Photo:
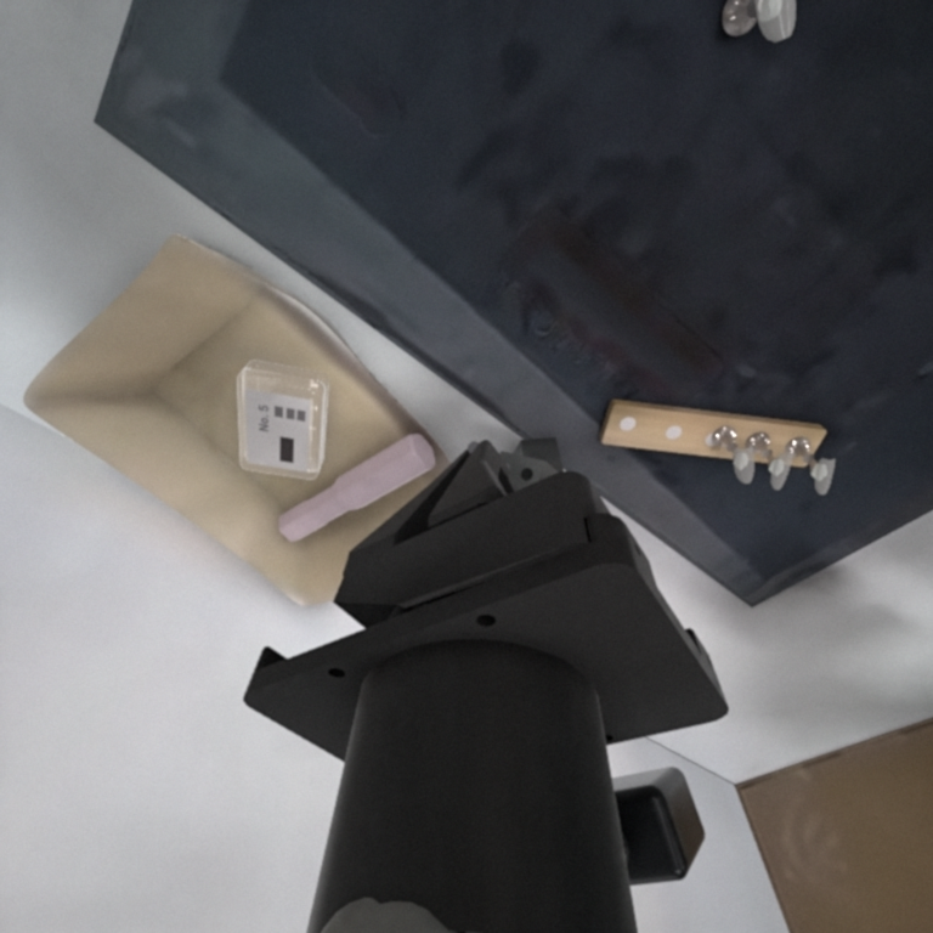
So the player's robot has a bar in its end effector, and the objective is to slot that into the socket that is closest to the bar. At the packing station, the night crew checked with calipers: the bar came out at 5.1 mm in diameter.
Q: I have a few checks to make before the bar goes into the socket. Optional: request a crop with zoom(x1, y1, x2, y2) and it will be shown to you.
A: zoom(450, 400, 580, 530)
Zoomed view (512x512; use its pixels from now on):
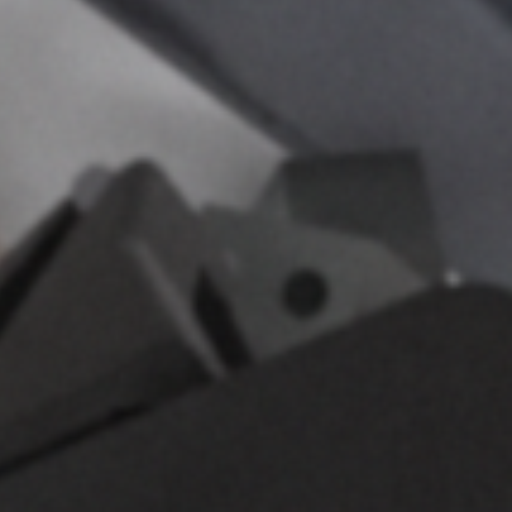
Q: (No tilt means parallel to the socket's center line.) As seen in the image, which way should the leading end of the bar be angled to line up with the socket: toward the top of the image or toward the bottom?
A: top
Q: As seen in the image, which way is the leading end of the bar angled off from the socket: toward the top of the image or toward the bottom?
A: bottom
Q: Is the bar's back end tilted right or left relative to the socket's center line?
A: Left
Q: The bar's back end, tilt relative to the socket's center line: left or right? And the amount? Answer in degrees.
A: 5.4° left
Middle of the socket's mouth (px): (304, 293)
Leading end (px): (215, 271)
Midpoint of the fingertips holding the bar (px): (141, 219)
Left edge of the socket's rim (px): (279, 296)
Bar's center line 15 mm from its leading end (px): (148, 226)
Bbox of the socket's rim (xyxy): [279, 268, 329, 319]
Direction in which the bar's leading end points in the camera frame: [0.51, 0.31, 0.80]
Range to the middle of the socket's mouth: 22.2 cm
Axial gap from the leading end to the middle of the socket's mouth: 10 mm
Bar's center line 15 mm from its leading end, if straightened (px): (161, 234)
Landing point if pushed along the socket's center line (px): (249, 294)
